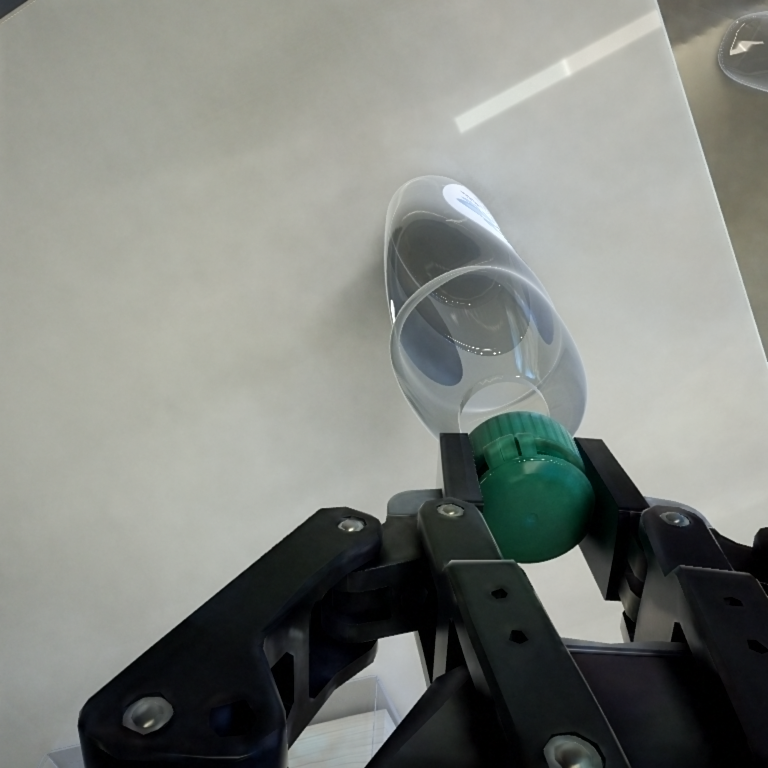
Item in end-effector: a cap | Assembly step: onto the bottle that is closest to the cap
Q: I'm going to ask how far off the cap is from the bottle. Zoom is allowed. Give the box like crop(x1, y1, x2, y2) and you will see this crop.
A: crop(400, 300, 640, 540)
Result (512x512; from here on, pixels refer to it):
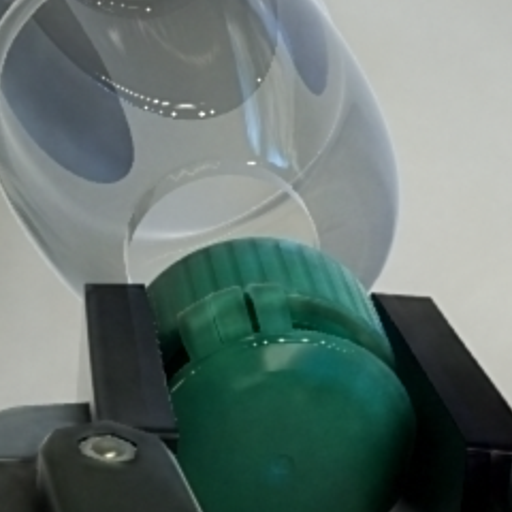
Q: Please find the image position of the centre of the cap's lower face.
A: (249, 349)
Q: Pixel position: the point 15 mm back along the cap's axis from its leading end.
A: (271, 424)
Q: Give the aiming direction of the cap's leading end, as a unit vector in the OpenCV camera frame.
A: [0.02, -0.42, 0.91]
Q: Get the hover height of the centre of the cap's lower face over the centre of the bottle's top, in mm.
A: 14
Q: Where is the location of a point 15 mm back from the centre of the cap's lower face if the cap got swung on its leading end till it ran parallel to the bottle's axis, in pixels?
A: (271, 423)
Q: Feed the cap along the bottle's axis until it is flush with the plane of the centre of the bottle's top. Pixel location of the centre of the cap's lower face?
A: (230, 289)
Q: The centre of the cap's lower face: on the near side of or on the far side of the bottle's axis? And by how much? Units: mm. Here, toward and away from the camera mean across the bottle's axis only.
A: 6 mm to the far side
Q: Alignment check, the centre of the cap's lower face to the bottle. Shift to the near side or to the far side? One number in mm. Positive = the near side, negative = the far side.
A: 6
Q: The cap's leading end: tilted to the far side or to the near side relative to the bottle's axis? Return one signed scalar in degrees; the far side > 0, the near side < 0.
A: 0
